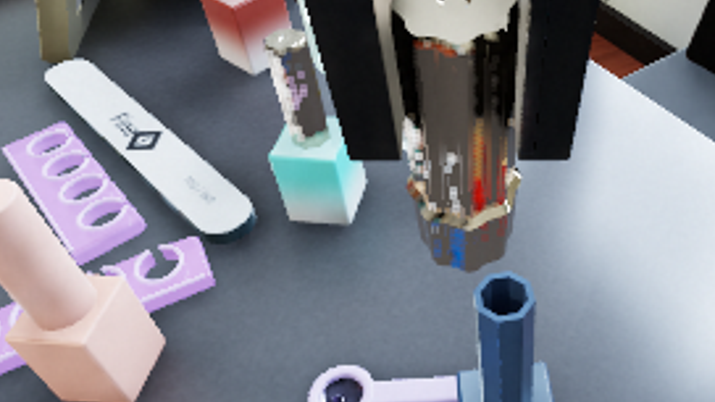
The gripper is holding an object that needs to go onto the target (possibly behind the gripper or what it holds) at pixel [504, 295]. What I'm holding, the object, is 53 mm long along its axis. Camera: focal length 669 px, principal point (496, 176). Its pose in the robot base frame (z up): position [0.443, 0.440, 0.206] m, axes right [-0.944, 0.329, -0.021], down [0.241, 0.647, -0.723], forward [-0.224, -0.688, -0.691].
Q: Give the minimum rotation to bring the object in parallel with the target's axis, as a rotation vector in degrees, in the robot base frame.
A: [11, -2, 0]

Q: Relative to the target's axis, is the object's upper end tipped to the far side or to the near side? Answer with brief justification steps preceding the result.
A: If it were straight, the object would be seen about 42° from end-on
It's seen about 31° from end-on
Its upper end leans 42 - 31 = 11° to the near side, so its lower end points to the far side
Final answer: Near side

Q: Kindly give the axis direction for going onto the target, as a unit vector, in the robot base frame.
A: [0.00, 0.00, -1.00]

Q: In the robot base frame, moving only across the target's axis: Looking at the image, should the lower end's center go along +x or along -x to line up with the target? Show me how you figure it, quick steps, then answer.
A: Move right ≈ 6.8 mm, along [-0.96, 0.28, 0.00]
Move to the far side ≈ 4.6 mm, along [-0.28, -0.96, 0.00]
x: 6.8 × -0.96 + 4.6 × -0.28 = -7.8 mm
Final answer: -x

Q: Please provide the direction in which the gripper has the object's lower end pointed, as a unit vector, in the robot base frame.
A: [-0.03, -0.19, -0.98]

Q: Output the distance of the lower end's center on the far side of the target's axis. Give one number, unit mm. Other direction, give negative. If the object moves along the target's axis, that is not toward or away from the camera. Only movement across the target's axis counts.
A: -4.6

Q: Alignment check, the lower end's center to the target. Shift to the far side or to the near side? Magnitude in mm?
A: 4.6 mm to the far side

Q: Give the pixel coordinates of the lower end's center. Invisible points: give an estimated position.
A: (466, 230)

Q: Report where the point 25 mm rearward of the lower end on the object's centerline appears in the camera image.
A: (462, 146)

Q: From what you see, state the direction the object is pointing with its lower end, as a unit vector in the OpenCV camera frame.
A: [-0.01, 0.58, 0.82]

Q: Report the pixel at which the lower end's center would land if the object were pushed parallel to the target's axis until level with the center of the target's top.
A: (473, 315)

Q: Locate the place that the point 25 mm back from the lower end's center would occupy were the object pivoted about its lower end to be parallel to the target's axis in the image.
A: (458, 124)
